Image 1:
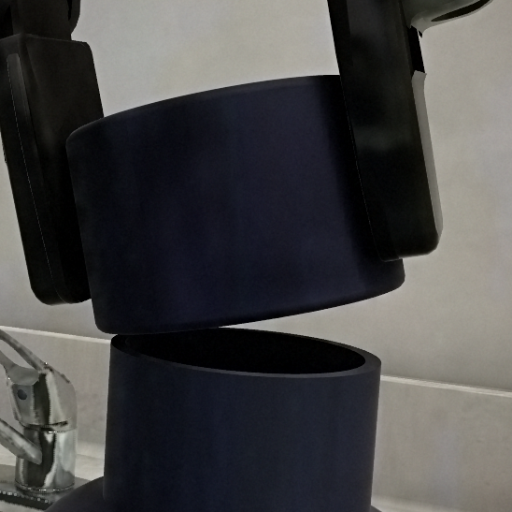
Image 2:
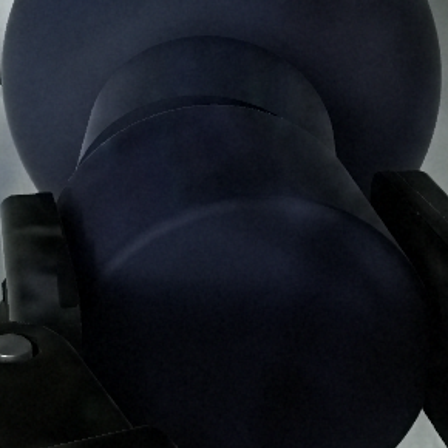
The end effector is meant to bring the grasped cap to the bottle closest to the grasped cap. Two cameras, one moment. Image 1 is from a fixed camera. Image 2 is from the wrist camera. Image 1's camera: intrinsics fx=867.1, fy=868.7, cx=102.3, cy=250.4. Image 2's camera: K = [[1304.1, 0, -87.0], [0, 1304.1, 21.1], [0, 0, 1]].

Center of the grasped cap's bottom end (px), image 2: (203,249)
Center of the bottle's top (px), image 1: (242,348)
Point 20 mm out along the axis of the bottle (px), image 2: (197,297)

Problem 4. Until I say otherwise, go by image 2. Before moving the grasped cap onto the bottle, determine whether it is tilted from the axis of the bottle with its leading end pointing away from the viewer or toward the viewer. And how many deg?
3° away

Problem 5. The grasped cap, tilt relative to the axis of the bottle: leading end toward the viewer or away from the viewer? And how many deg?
3° away
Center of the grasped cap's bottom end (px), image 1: (247,307)
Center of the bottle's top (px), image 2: (202,217)
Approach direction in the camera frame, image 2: [0.24, -0.36, 0.90]
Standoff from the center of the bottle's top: 5.5 mm

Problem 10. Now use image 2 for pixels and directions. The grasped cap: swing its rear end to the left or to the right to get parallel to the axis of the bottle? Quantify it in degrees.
13° left
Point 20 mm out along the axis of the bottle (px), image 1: (252,202)
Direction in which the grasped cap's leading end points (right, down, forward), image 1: [0.17, 0.99, 0.00]

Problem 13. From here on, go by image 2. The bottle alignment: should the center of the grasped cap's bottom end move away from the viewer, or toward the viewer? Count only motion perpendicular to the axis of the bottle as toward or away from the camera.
Toward

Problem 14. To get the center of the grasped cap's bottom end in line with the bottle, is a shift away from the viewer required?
No
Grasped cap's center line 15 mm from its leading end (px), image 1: (229,200)
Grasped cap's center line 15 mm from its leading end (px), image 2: (227,309)
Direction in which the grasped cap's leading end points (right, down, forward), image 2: [0.01, -0.32, 0.95]
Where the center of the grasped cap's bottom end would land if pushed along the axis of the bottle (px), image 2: (204,228)
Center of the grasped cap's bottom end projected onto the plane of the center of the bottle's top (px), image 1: (244,346)
